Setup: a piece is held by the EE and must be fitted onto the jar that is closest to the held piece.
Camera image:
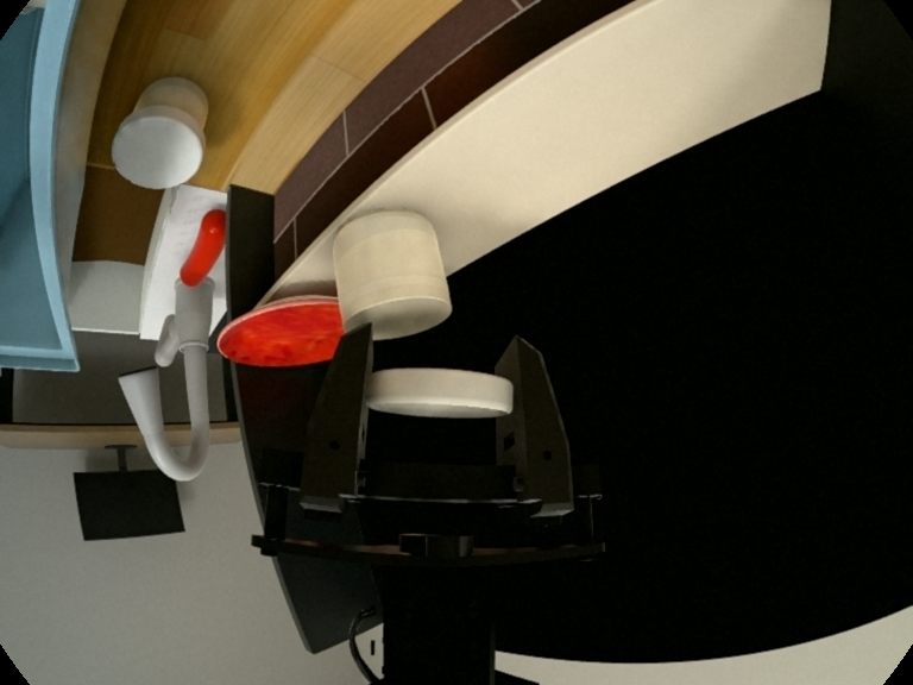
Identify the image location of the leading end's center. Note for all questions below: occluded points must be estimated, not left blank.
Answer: (439, 383)
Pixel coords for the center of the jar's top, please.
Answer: (398, 321)
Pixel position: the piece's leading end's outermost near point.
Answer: (440, 368)
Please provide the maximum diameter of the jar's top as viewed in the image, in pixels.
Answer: 110
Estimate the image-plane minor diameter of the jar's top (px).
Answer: 37
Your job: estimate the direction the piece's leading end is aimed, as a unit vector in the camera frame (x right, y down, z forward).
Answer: [0.04, -0.96, 0.27]
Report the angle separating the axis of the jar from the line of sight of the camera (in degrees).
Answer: 71
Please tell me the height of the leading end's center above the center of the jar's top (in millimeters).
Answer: 26.4
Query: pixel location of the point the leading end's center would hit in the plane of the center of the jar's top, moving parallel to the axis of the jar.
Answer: (422, 304)
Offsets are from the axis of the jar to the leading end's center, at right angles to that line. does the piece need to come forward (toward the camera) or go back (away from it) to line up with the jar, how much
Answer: back, 11.2 mm
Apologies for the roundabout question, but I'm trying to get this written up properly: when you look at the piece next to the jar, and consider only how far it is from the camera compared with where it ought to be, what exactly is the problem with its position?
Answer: It's too close to the camera
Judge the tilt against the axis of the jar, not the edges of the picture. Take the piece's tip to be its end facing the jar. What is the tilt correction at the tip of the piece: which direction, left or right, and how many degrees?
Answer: Left, 15°
